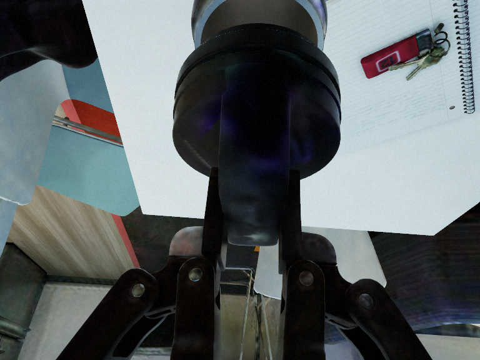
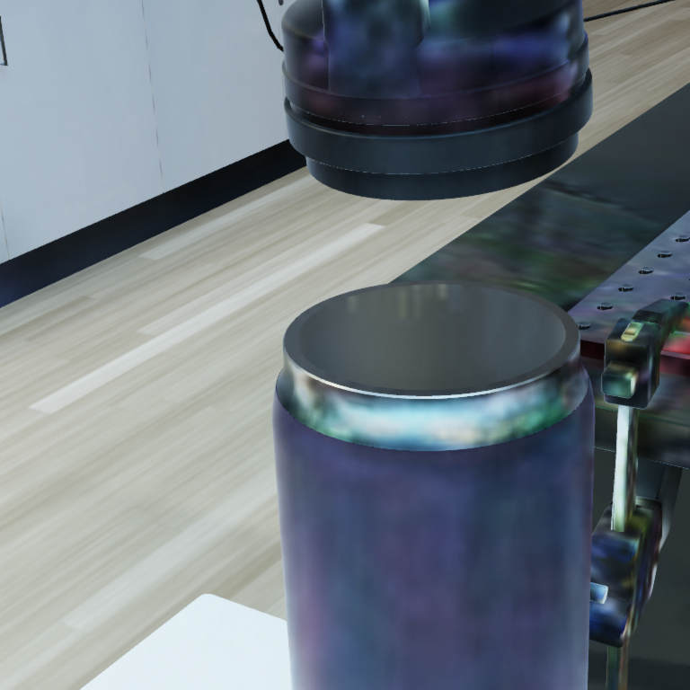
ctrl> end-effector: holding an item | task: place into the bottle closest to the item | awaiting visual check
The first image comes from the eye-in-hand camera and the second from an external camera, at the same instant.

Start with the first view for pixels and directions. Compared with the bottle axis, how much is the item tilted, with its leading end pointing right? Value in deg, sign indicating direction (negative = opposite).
1
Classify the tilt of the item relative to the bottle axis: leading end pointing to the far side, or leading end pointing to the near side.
Near side
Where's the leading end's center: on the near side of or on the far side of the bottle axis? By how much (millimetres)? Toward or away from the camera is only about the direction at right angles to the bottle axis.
12.1 mm to the near side
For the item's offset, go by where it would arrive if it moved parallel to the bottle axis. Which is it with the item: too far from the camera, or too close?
Too close to the camera, 12.1 mm.
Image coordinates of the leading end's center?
[257, 85]
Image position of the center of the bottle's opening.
[258, 49]
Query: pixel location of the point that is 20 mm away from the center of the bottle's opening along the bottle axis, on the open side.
[258, 71]
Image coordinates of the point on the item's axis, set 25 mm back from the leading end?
[255, 125]
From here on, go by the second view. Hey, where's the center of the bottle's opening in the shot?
[430, 332]
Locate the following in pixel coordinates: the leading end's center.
[441, 147]
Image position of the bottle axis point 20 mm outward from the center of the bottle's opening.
[428, 261]
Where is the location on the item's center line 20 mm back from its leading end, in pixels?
[435, 71]
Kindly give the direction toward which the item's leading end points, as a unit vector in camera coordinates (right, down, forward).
[0.11, 0.88, 0.47]
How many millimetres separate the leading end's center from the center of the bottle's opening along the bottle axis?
46.6 mm
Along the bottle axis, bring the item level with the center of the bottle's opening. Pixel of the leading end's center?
[444, 315]
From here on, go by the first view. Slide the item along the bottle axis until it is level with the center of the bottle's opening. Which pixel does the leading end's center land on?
[257, 31]
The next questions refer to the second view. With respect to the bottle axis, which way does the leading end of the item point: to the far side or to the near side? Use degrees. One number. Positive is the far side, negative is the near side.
5
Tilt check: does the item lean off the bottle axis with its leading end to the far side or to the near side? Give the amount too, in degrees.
5 degrees to the far side
